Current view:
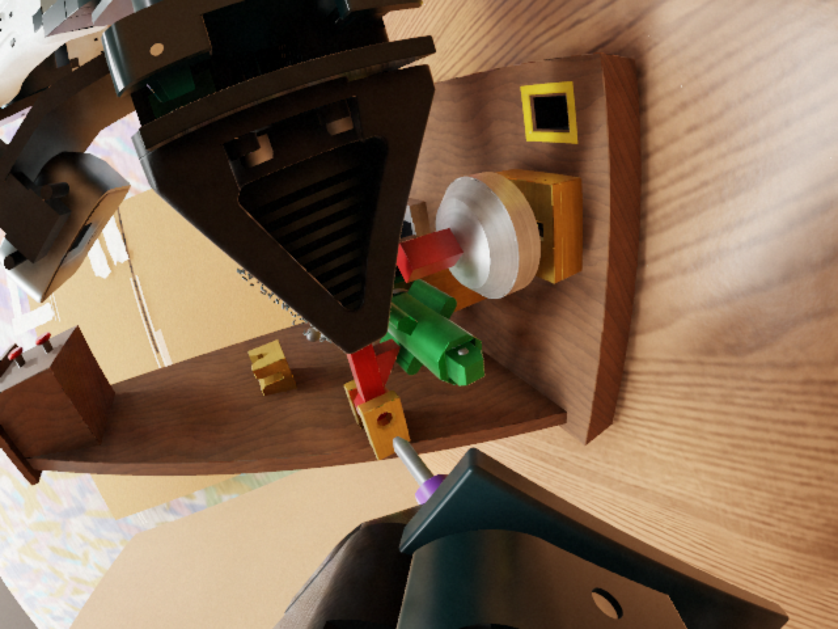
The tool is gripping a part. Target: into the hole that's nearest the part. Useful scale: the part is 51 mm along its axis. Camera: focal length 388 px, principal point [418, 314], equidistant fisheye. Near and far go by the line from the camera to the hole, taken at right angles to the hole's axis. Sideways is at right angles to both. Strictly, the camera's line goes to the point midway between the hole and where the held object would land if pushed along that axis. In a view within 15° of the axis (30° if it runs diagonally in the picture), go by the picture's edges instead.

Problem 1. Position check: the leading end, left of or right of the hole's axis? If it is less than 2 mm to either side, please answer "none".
none
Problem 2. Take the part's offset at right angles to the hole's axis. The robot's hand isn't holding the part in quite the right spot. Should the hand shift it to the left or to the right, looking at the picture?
It should shift it to the right.
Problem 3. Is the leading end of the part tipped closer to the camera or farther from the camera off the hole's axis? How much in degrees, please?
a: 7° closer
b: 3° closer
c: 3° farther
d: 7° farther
a
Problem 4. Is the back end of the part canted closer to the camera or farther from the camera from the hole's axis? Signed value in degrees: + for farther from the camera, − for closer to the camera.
+7
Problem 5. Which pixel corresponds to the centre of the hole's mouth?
[385, 420]
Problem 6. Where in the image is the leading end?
[396, 438]
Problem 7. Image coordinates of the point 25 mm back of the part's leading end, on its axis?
[432, 487]
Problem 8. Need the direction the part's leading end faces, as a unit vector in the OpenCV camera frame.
[-0.51, -0.45, 0.73]
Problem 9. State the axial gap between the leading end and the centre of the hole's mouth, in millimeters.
11.9 mm
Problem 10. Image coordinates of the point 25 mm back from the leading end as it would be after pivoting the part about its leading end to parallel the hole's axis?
[429, 483]
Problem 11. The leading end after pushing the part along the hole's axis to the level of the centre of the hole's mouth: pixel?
[382, 420]
